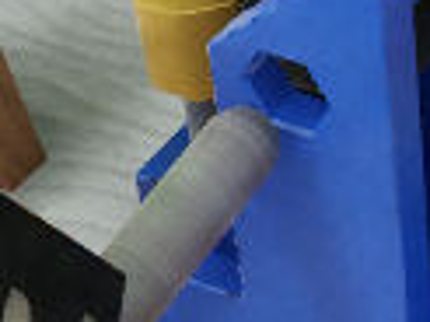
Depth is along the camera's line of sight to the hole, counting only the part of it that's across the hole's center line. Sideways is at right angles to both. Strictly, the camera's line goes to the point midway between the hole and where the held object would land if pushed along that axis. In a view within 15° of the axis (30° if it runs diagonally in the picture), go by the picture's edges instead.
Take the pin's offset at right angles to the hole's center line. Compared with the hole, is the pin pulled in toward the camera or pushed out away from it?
Pushed out

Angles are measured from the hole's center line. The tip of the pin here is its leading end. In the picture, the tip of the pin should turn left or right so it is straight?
right

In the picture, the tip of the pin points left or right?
left

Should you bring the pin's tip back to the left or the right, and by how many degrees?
The right, 4°
